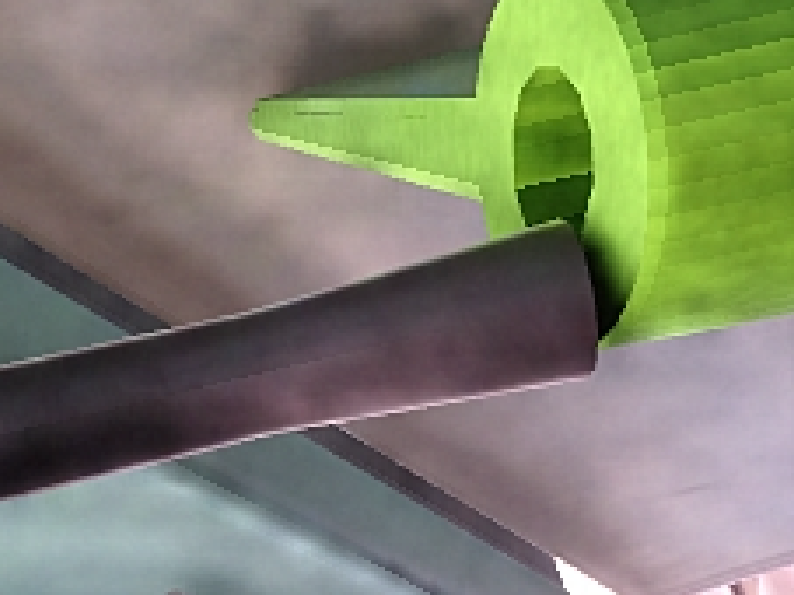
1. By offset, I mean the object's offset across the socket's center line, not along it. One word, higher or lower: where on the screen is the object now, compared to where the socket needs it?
lower
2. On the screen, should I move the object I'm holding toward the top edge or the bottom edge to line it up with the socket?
top
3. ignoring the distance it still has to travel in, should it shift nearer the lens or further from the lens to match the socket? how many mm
further from the lens, 2.5 mm
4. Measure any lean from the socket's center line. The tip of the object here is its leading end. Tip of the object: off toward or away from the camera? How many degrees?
Toward, 10°
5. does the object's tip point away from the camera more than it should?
no
